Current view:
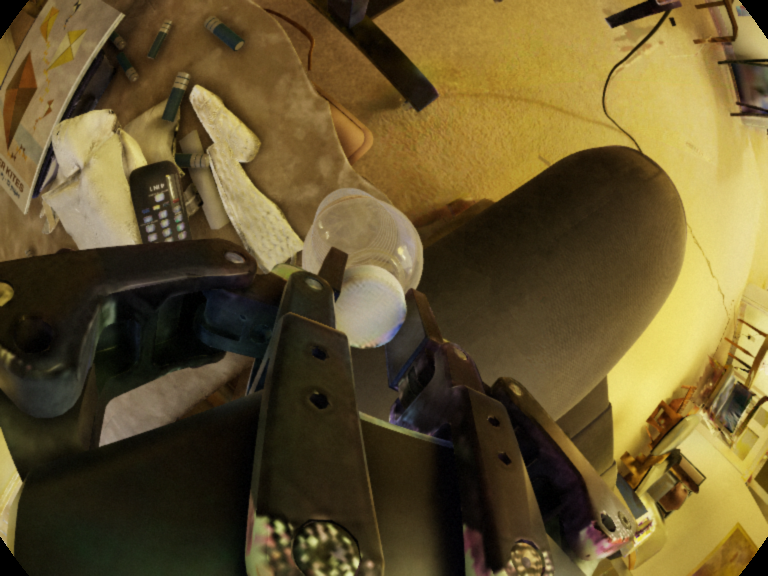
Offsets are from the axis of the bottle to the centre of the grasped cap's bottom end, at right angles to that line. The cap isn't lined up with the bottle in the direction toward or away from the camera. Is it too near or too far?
Too near

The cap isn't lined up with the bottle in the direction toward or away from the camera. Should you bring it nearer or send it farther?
Farther

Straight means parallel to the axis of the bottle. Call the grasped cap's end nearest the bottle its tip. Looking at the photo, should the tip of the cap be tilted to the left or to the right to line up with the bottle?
To the left.

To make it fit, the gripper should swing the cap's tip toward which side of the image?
Left

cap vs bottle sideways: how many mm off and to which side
4.9 mm, left

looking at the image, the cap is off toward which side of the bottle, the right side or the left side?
the left side
